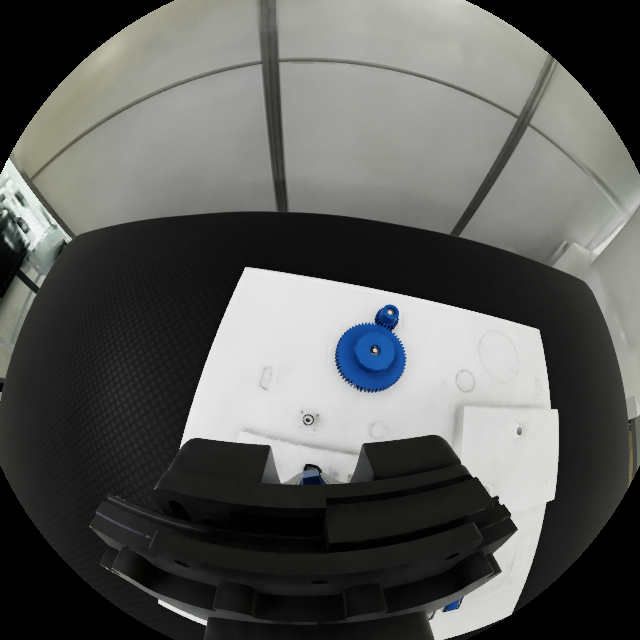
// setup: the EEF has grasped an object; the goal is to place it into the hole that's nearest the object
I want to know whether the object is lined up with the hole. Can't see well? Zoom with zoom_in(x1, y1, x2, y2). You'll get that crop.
zoom_in(260, 420, 360, 520)
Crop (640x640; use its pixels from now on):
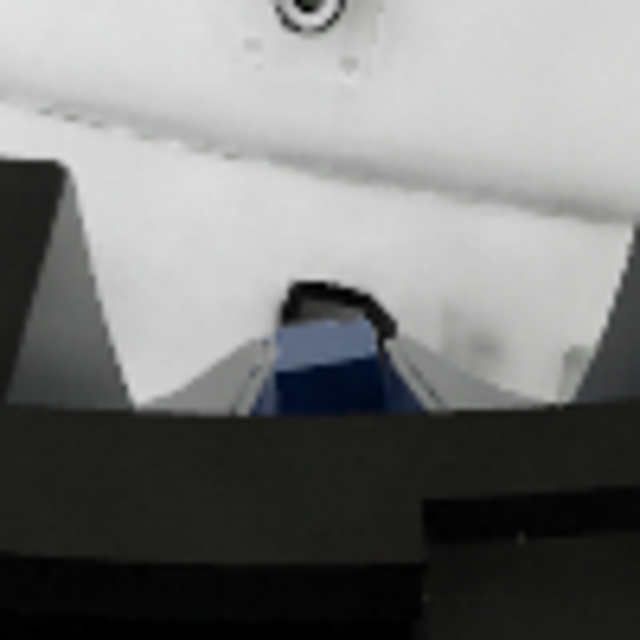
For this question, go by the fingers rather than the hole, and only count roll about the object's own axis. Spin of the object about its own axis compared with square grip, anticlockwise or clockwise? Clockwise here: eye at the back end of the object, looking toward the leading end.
anticlockwise
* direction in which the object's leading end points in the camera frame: [-0.05, 0.36, 0.93]
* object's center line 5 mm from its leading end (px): (333, 403)
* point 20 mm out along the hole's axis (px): (330, 407)
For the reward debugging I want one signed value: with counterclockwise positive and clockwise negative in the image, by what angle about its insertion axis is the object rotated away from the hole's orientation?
22°
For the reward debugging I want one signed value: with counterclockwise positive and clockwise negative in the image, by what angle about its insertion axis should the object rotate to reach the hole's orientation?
-22°
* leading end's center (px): (332, 390)
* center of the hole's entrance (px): (329, 378)
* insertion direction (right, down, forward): [-0.04, 0.48, 0.88]
